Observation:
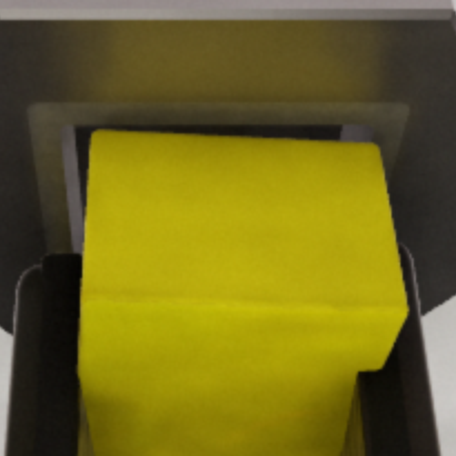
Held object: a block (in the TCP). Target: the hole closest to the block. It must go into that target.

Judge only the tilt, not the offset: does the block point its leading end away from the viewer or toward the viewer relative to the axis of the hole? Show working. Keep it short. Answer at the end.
Leading end at [216, 232]
10 mm back along its center line: [220, 324]
If it were straight, that would be at [220, 326]
The difference has a component of 1.7 px toward the viewer
At about 4.98 px/mm, that's 1.7 / 4.98 = 0.3 mm
Its back end leans asin(0.3 / 10) = 2° that way, so its leading end points away from the viewer
So: away
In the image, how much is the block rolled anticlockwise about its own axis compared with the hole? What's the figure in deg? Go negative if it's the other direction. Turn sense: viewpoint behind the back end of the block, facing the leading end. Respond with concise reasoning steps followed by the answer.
Across its leading end, its midline runs from [86, 227] to [345, 238]
Matched to the hole, that would run from [86, 232] to [346, 233]
So it's rolled about 4° clockwise
So: -4
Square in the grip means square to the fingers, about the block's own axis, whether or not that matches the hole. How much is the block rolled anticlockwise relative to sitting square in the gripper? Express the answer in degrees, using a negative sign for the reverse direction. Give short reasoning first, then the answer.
Across its leading end, its midline runs from [86, 227] to [345, 238]
Square in the fingers, that would run from [86, 235] to [347, 229]
So it's rolled about 7° clockwise
So: -7
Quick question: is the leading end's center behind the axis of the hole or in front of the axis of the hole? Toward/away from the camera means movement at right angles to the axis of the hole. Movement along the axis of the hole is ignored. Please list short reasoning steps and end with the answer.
Leading end at [216, 232], hole at [210, 227]
Gap along the axis ≈ 1.9 mm
Pushed straight in, it lands at [216, 215]
Its miss has a component of 11.3 px toward the viewer
Scale that way ≈ 5.25 px/mm
Offset = 11.3 / 5.25 = 2.2 mm
So: in front
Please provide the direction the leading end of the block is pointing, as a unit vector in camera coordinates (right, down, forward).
[0.00, -0.70, 0.71]
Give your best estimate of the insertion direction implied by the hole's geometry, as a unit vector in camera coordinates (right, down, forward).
[-0.01, -0.72, 0.69]
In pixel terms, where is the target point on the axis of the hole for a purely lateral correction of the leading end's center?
[211, 244]
